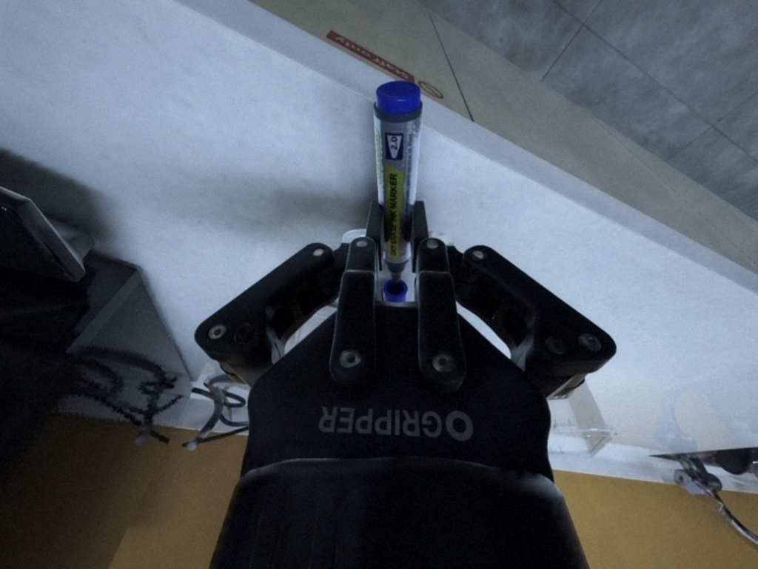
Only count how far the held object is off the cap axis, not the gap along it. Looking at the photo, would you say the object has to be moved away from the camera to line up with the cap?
No
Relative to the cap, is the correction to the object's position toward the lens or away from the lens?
Toward the lens
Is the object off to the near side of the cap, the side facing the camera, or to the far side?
far
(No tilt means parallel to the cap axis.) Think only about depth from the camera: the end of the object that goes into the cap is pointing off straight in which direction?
Away from the camera
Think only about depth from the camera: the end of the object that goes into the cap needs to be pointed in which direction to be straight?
Toward the camera
